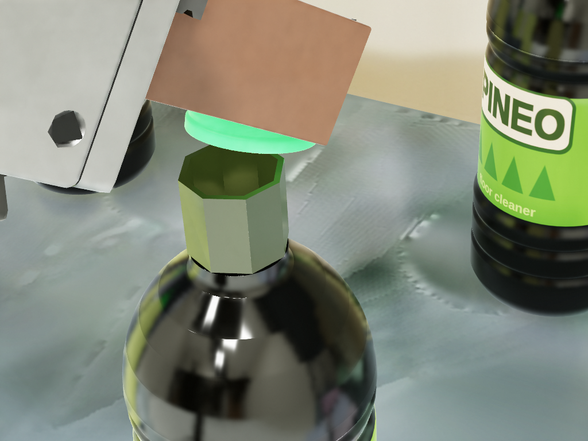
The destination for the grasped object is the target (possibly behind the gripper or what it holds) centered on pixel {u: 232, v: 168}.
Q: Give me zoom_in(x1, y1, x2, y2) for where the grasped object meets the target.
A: zoom_in(120, 50, 360, 290)
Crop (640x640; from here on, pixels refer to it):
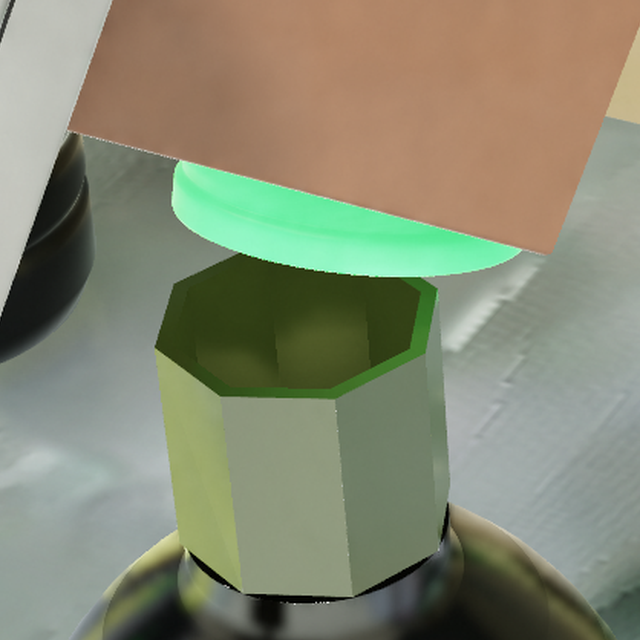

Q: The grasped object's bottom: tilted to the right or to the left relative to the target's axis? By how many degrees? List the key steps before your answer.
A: Bottom at [349, 221]
10 mm back along its center line: [361, 107]
If it were straight, that would be at [342, 119]
The difference has a component of 21.0 px to the right
At about 11.99 px/mm, that's 21.0 / 11.99 = 1.8 mm
Its top leans asin(1.8 / 10) = 10° that way, so its bottom points to the left
Final answer: 10 degrees left

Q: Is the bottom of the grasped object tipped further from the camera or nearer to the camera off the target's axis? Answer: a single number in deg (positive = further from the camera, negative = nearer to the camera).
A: -15

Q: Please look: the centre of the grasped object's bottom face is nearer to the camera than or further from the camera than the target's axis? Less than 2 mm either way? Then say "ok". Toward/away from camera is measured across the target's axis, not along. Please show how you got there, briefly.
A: Bottom at [349, 221], target at [299, 316]
Gap along the axis ≈ 7.3 mm
Pushed straight on, it lands at [355, 292]
Its miss has a component of 19.1 px further from the camera
Scale that way ≈ 6.53 px/mm
Offset = 19.1 / 6.53 = 2.9 mm
Final answer: further

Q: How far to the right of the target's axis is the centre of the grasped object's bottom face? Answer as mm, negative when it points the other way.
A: 5.0

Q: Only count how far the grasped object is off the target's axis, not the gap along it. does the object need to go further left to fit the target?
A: yes

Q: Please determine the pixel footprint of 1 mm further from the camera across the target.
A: 6.6
